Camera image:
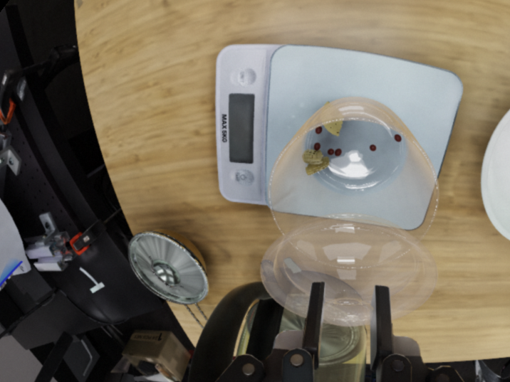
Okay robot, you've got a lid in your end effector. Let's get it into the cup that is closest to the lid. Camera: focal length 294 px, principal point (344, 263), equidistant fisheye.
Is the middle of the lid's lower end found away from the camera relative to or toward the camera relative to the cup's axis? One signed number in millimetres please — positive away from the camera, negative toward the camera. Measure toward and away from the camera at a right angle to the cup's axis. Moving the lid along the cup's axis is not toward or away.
34
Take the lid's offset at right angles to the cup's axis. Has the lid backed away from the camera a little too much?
Yes
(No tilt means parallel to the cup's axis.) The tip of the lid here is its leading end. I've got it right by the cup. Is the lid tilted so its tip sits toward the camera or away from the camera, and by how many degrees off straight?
Tip toward the camera, 13°
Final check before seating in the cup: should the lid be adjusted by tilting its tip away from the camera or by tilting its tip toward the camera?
It should be adjusted by tilting its tip 13° away from the camera.
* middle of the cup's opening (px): (353, 203)
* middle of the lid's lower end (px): (349, 266)
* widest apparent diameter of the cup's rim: 166 px
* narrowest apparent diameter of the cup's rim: 146 px
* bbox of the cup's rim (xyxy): [271, 120, 435, 267]
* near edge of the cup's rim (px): (356, 119)
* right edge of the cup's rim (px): (435, 208)
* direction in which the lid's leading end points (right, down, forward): [0.04, -0.79, 0.61]
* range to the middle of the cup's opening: 15.0 cm
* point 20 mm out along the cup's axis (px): (352, 223)
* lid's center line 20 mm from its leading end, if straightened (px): (348, 292)
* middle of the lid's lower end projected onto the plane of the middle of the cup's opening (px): (349, 255)
